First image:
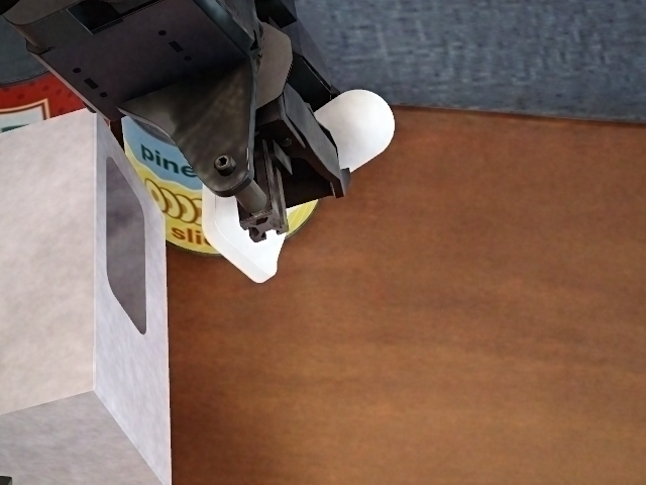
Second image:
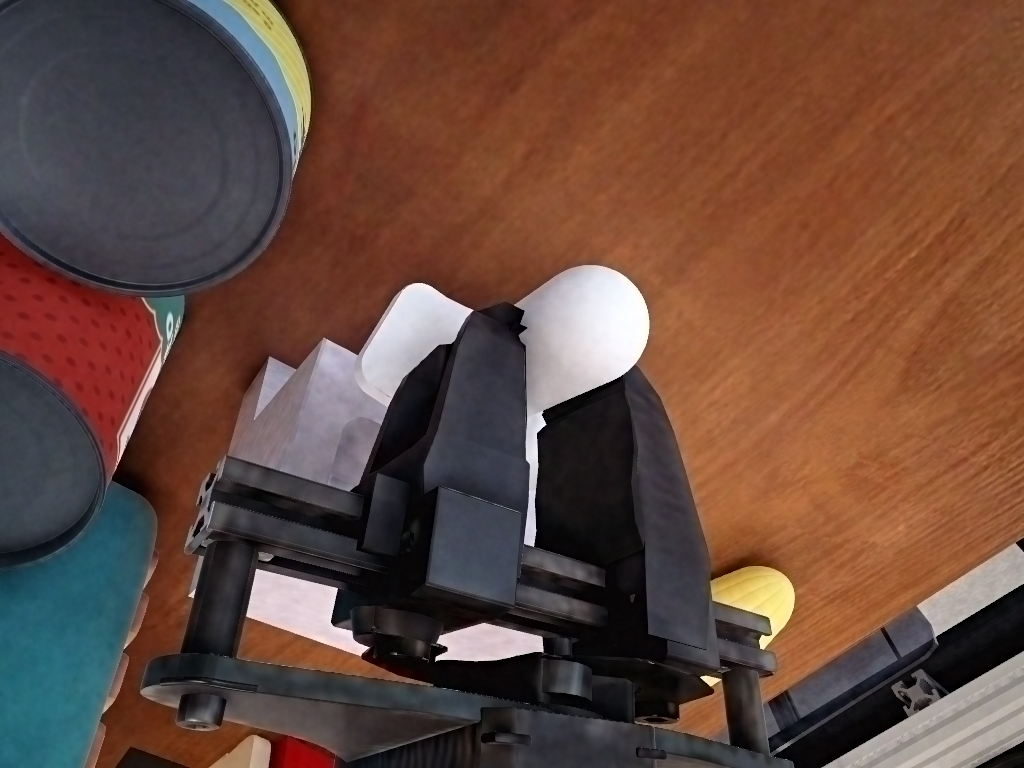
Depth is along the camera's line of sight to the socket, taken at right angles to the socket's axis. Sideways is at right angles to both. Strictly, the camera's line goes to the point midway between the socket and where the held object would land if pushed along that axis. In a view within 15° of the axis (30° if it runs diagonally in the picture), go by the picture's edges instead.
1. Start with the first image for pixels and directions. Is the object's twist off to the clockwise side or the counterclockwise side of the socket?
clockwise
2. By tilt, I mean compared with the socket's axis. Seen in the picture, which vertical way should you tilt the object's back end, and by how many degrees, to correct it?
Down, 17°
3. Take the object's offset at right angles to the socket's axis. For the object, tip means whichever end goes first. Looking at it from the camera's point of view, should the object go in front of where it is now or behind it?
front
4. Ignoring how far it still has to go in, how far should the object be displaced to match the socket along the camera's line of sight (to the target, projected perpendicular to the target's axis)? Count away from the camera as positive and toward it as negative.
-13.3 mm
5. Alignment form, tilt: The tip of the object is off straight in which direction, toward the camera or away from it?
The tip is off straight by 13° away from the camera.
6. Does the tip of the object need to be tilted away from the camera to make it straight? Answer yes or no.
no
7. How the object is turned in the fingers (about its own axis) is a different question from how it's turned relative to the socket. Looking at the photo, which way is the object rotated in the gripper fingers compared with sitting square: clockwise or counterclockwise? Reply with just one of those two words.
clockwise
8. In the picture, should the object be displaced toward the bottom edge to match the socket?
Yes
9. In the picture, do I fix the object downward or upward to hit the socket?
Fix it downward in the picture.
